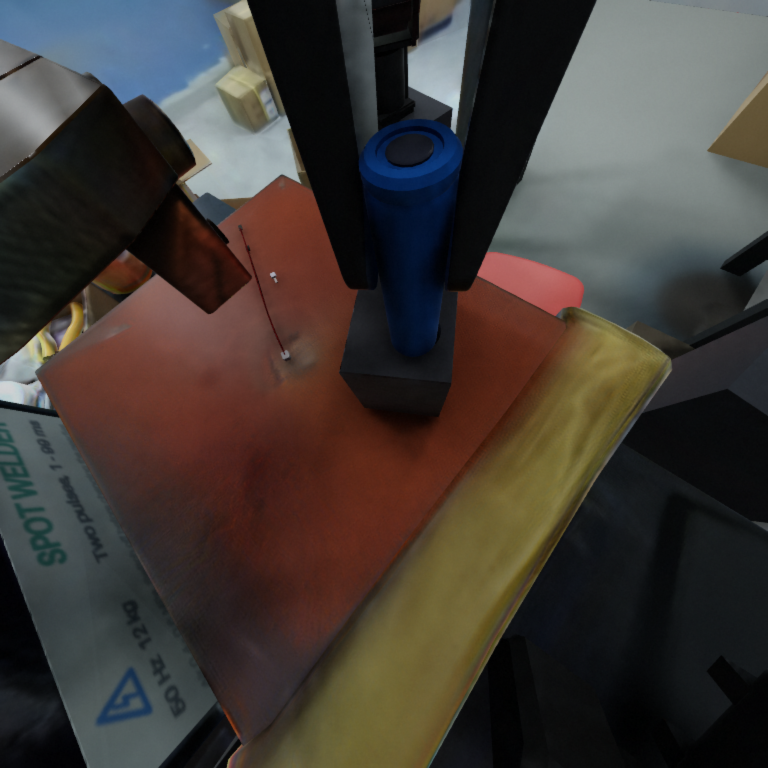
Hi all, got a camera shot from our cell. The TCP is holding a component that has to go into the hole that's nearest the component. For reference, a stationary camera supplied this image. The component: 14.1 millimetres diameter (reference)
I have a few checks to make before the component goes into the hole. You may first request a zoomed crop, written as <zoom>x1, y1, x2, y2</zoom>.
<zoom>300, 110, 580, 390</zoom>
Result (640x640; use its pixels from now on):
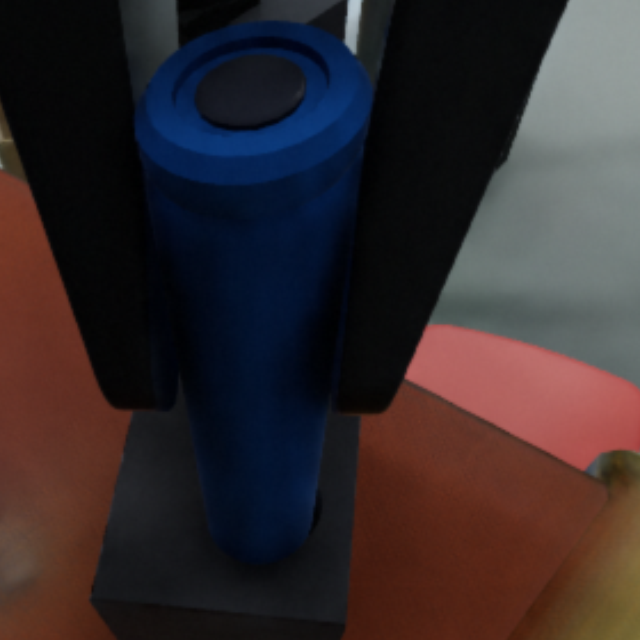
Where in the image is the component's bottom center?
[259, 520]
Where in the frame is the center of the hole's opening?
[267, 504]
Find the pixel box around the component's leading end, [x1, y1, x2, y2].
[208, 476, 311, 566]
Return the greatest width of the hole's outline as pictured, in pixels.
108 px
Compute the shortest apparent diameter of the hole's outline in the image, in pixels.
93 px
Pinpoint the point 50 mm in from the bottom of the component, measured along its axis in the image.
[250, 84]
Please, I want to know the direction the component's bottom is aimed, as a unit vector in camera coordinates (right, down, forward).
[0.12, 0.34, 0.93]
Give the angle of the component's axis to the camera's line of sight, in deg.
30°
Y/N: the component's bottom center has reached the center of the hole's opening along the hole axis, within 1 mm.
Yes
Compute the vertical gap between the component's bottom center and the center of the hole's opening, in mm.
0.2 mm
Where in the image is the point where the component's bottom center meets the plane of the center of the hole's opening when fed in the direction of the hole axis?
[259, 521]
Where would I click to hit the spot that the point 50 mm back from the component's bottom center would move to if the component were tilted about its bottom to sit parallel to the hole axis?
[254, 83]
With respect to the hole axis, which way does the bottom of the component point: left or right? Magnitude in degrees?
0°
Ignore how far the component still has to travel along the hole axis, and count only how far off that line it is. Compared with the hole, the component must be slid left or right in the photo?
Right
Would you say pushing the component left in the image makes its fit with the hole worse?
Yes
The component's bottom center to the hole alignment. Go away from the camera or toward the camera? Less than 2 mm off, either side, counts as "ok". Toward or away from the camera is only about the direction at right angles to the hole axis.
Away
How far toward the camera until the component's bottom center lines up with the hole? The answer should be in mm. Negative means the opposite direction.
-2.7
